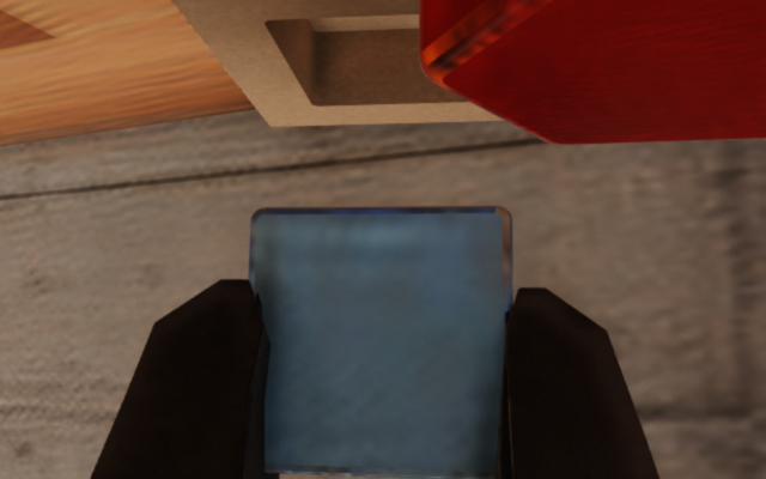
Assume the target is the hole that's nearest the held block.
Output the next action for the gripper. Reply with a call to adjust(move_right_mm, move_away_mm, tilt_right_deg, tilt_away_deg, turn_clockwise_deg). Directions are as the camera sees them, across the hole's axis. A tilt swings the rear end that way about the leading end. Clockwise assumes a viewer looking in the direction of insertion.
adjust(1.7, 12.2, 1, -1, 2)
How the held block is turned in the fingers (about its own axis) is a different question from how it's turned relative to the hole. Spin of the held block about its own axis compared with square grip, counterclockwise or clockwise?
counterclockwise
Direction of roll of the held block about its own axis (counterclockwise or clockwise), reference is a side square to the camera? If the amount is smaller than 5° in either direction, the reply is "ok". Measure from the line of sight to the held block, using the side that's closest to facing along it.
counterclockwise
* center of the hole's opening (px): [408, 65]
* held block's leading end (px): [395, 226]
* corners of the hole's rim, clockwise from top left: [262, 20], [537, 9], [524, 100], [312, 106]
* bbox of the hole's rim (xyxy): [262, 9, 537, 106]
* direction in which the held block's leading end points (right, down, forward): [0.02, -0.99, 0.15]
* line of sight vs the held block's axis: 81°
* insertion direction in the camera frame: [0.01, -0.98, 0.17]
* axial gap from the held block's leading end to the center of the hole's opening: 26.3 mm
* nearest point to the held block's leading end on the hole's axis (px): [408, 242]
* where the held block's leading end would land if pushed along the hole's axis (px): [396, 31]
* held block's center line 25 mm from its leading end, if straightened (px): [394, 427]
